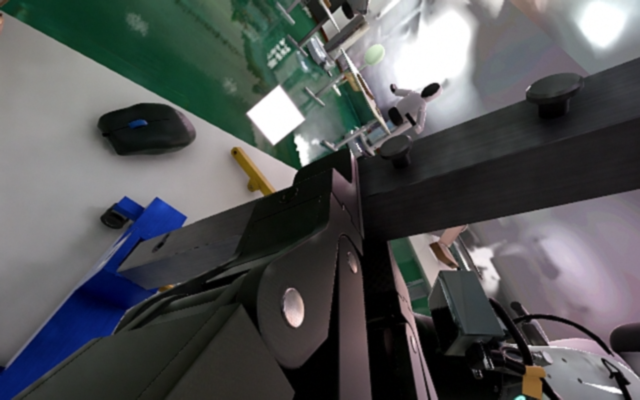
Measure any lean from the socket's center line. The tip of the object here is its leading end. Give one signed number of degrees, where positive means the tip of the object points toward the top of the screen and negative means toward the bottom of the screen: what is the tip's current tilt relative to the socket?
7
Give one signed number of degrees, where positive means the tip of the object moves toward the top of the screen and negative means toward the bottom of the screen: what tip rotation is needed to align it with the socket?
-7
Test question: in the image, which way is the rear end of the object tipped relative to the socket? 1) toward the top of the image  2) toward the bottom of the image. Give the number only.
2
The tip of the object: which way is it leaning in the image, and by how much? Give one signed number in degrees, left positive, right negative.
8°
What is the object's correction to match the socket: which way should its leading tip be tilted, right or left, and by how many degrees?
Right, 8 degrees
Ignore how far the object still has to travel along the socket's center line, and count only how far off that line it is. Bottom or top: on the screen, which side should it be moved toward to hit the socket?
top
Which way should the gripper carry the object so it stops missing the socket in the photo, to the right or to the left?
It should carry it to the right.
